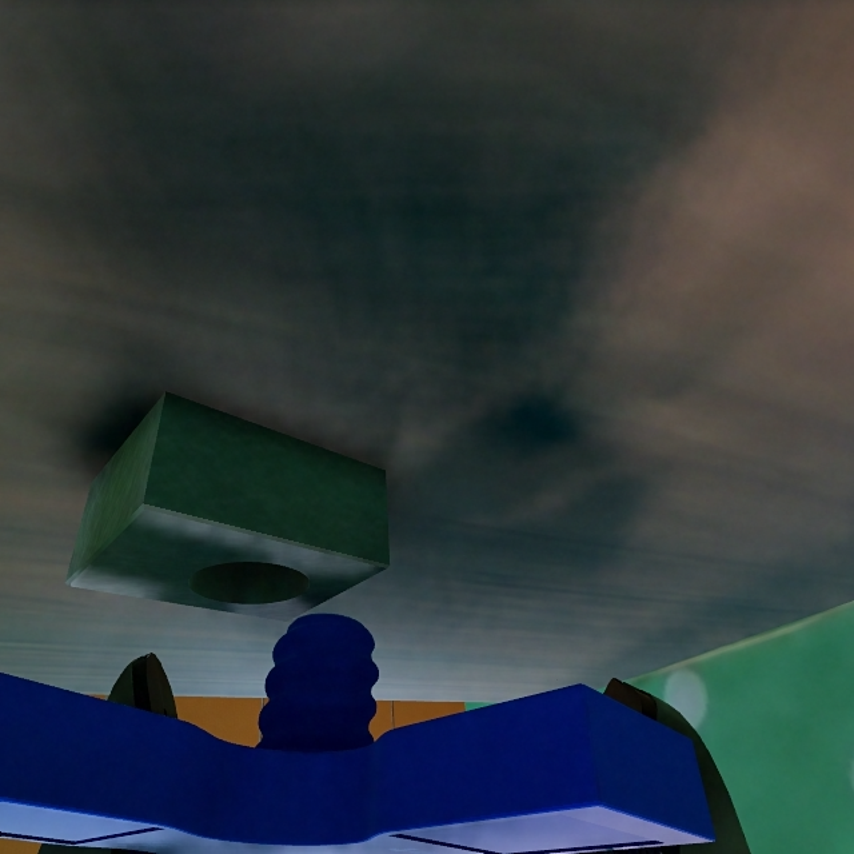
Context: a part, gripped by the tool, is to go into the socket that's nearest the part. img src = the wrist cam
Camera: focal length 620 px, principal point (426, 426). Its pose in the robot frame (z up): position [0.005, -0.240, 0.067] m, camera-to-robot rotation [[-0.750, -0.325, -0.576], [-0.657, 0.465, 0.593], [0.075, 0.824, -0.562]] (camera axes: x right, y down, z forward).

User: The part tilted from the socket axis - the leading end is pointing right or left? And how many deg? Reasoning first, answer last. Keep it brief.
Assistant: Leading end at (330, 629)
30 mm back along its center line: (310, 791)
If it were straight, that would be at (328, 794)
The difference has a component of 18.8 px left
At about 5.61 px/mm, that's 18.8 / 5.61 = 3.4 mm
Its tail end leans asin(3.4 / 30) = 7° that way, so its leading end points right
=> Right, 7°

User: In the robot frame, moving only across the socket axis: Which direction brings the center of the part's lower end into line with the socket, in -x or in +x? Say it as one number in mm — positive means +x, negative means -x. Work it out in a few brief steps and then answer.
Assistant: Move right ≈ -16.3 mm, along [-0.86, -0.50, 0.00]
Move away from the camera ≈ -11.6 mm, along [-0.50, 0.86, 0.00]
x: -16.3 × -0.86 + -11.6 × -0.5 = 19.8 mm
=> +19.8

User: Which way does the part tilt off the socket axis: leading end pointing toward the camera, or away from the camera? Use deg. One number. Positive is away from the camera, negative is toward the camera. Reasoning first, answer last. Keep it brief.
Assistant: If it were straight, the part would be seen about 73° from end-on
It's seen about 68° from end-on
Its tail end leans 73 - 68 = 5° toward the camera, so its leading end points away from the camera
=> +5

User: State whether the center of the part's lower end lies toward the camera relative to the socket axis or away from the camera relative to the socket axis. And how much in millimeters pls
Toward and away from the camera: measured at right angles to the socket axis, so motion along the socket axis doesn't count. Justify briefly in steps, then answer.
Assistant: Leading end at (330, 629), socket at (250, 584)
Gap along the axis ≈ 5.4 mm
Pushed straight in, it lands at (330, 603)
Its miss has a component of 19.7 px away from the camera
Scale that way ≈ 1.7 px/mm
Offset = 19.7 / 1.7 = 11.6 mm
=> Away, 11.6 mm

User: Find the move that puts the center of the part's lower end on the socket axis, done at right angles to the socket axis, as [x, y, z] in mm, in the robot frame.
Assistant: [19.9, -1.8, 0.0]

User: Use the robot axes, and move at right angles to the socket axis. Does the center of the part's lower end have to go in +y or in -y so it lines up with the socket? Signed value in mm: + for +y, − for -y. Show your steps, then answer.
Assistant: Move right ≈ -16.3 mm, along [-0.86, -0.50, 0.00]
Move away from the camera ≈ -11.6 mm, along [-0.50, 0.86, 0.00]
y: -16.3 × -0.5 + -11.6 × 0.86 = -1.8 mm
=> -1.8

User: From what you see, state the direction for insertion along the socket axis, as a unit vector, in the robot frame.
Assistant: [0.00, 0.00, -1.00]

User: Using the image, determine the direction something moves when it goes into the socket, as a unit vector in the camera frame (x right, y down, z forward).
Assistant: [-0.08, -0.82, 0.56]

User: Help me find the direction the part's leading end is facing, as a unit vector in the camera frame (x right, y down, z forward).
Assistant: [0.02, -0.76, 0.65]

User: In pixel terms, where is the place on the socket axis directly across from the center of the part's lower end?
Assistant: (248, 612)
